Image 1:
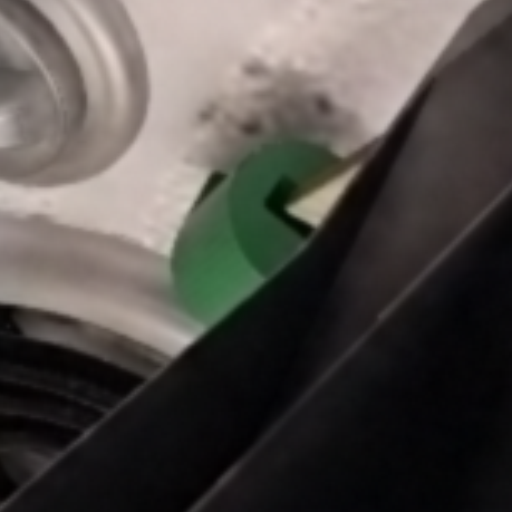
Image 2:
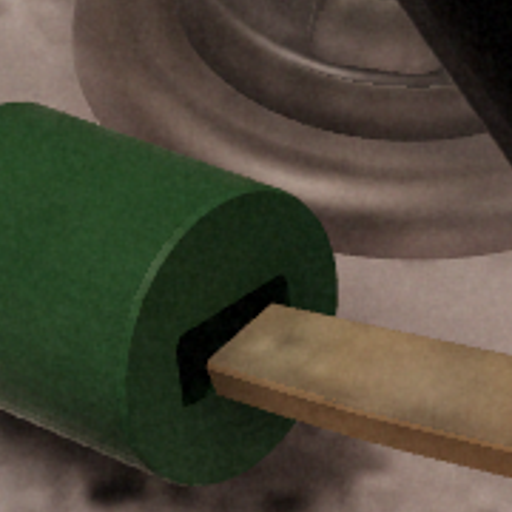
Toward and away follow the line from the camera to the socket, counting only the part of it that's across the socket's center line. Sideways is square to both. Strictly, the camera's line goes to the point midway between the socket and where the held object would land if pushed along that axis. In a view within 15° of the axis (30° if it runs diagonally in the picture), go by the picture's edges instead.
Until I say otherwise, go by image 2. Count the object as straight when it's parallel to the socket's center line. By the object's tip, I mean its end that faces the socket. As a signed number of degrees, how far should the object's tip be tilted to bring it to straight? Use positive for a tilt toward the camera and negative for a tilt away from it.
+6°
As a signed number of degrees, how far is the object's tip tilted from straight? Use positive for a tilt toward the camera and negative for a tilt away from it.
-6°
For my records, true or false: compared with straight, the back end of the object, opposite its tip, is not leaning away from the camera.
True
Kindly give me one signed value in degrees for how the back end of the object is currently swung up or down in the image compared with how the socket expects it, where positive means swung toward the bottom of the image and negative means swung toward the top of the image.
-6°
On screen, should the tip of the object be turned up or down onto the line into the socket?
up
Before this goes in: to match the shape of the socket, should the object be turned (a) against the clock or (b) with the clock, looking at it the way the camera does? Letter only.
b
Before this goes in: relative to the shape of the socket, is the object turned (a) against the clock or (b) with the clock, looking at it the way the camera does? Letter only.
a
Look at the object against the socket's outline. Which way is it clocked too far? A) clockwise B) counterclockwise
B
